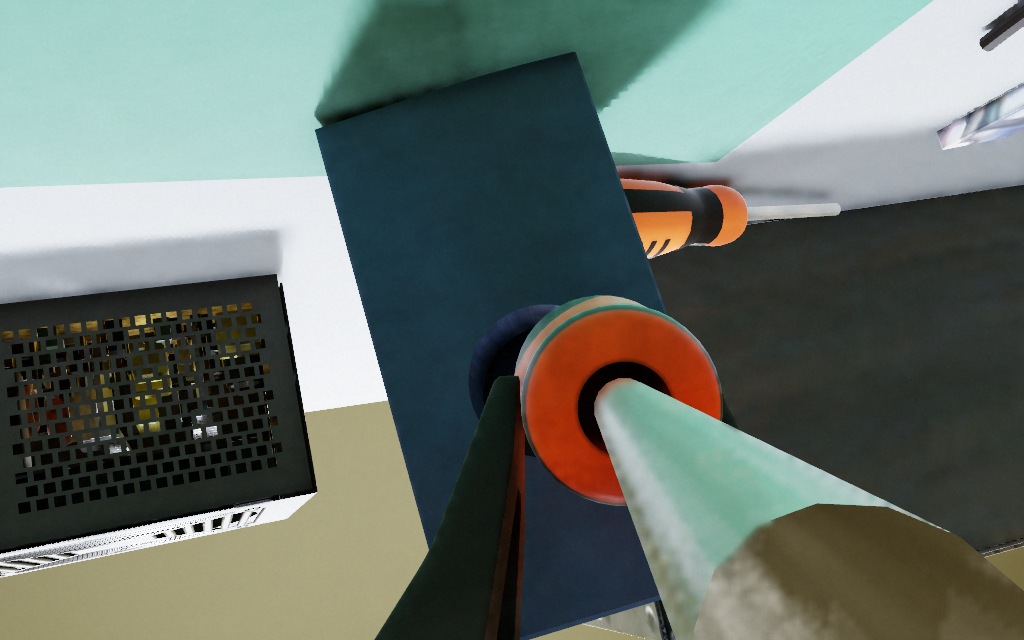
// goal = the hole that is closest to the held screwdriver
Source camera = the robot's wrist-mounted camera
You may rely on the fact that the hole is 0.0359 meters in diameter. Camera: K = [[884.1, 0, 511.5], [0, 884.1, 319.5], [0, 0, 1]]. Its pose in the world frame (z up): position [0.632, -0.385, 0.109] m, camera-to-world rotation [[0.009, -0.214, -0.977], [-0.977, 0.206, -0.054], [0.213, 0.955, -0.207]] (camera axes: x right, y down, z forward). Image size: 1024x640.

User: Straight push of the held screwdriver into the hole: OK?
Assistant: No. Tilt the held screwdriver's back end 9° toward the top of the picture, pivoting on its leading end. Move the held screwdriver 11.4 mm left. Then guide it straight in.
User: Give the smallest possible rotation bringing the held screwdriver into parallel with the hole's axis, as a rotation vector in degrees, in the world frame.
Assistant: [-1, 9, -1]
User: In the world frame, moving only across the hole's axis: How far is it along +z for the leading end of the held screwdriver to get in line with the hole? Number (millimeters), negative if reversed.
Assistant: -1.6
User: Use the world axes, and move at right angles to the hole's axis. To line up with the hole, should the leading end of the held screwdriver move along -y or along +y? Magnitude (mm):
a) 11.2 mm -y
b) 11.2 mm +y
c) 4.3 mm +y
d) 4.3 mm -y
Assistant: b
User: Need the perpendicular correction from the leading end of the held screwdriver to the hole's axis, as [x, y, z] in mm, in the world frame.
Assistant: [-1.2, 11.2, -1.6]
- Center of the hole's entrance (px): [544, 379]
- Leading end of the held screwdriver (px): [593, 374]
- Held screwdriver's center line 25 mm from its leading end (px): [596, 377]
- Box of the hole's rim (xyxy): [468, 305, 621, 457]
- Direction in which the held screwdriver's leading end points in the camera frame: [0.07, 0.03, 1.00]
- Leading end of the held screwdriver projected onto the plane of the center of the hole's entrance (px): [593, 375]
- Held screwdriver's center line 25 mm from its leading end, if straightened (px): [593, 357]
